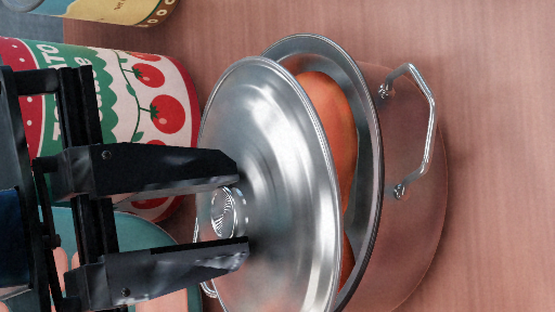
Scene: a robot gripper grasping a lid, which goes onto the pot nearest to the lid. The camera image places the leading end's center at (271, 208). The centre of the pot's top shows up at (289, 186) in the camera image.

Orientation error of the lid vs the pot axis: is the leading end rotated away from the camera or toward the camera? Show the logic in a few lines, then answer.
If it were straight, the lid would be seen about 57° from end-on
It's seen about 62° from end-on
Its rear end leans 62 - 57 = 5° away from the camera, so its leading end points toward the camera
=> toward

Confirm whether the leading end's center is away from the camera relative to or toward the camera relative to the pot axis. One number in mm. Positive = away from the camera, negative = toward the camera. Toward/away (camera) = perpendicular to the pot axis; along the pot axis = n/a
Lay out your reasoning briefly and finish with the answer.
Leading end at (271, 208), pot at (289, 186)
Gap along the axis ≈ 18.6 mm
Pushed straight on, it lands at (320, 212)
Its miss has a component of 33.0 px toward the camera
Scale that way ≈ 1.76 px/mm
Offset = 33.0 / 1.76 = 18.8 mm
=> -18.8

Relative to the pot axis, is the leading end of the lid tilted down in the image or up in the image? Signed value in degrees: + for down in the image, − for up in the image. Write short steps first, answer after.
Leading end at (271, 208)
10 mm back along its center line: (242, 211)
If it were straight, that would be at (244, 206)
The difference has a component of 5.5 px down in the image
At about 3.26 px/mm, that's 5.5 / 3.26 = 1.7 mm
Its rear end leans asin(1.7 / 10) = 10° that way, so its leading end points up in the image
=> -10

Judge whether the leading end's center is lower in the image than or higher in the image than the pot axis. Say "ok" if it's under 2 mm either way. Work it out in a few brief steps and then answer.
Leading end at (271, 208), pot at (289, 186)
Gap along the axis ≈ 18.6 mm
Pushed straight on, it lands at (320, 212)
Its miss has a component of 23.3 px down in the image
Scale that way ≈ 3.15 px/mm
Offset = 23.3 / 3.15 = 7.4 mm
=> lower

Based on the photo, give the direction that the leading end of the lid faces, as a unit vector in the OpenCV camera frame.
[0.88, -0.09, 0.47]

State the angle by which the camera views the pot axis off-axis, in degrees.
56°
